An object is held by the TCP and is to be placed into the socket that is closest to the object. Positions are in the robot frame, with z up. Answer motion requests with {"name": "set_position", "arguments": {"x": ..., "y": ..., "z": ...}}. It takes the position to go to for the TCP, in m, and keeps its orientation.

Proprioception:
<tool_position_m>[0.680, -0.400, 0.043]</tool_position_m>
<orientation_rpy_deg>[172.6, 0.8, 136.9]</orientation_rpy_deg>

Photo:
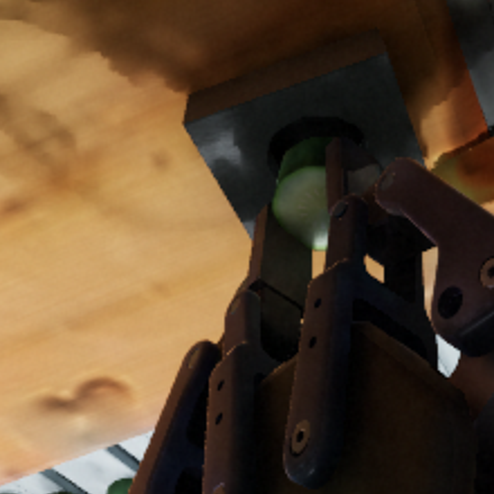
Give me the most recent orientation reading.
[172.6, 0.8, 136.9]
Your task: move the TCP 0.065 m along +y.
{"name": "set_position", "arguments": {"x": 0.680, "y": -0.335, "z": 0.043}}
